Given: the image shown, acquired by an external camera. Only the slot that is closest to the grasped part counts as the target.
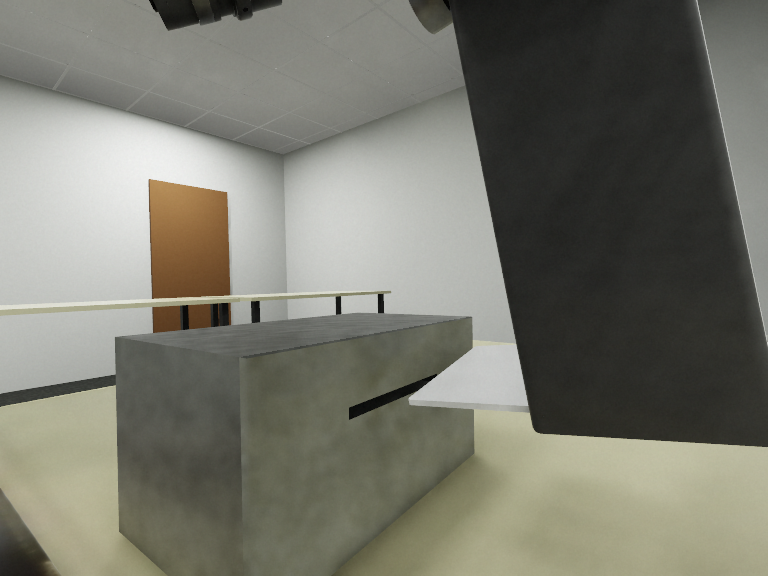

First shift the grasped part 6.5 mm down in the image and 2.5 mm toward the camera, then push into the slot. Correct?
No. Tilt the grasped part's tail end 6 degrees down in the image and 2 degrees away from the camera, pivoting on its leading end. Turn it 10 degrees clockwise, as seen from its tail end. Then make that move, and slide it straight in.
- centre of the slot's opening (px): (399, 393)
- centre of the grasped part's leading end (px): (446, 371)
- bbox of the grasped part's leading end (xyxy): [406, 346, 476, 404]
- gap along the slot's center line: 10.1 mm
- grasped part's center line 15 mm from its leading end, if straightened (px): (513, 379)
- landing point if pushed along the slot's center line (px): (409, 366)
